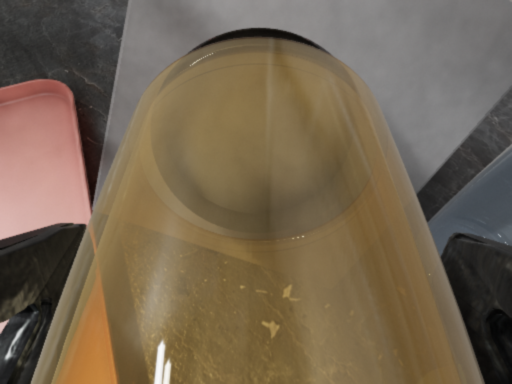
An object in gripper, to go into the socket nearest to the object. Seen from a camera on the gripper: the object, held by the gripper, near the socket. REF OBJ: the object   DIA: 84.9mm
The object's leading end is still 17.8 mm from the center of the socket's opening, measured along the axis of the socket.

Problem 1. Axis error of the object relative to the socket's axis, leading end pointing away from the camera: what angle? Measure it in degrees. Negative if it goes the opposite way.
-13
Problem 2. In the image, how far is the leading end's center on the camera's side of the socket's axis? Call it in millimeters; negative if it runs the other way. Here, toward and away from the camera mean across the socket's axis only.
0.4
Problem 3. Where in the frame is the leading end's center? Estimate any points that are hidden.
(257, 170)
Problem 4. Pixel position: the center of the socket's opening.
(258, 151)
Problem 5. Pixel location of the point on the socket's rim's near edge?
(258, 27)
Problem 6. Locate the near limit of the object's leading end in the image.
(258, 35)
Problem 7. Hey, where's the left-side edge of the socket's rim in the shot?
(152, 150)
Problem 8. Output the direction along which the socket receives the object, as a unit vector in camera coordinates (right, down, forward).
[0.01, -0.52, 0.85]
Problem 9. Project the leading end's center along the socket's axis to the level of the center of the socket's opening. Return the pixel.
(257, 150)
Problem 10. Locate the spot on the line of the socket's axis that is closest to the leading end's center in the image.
(258, 171)
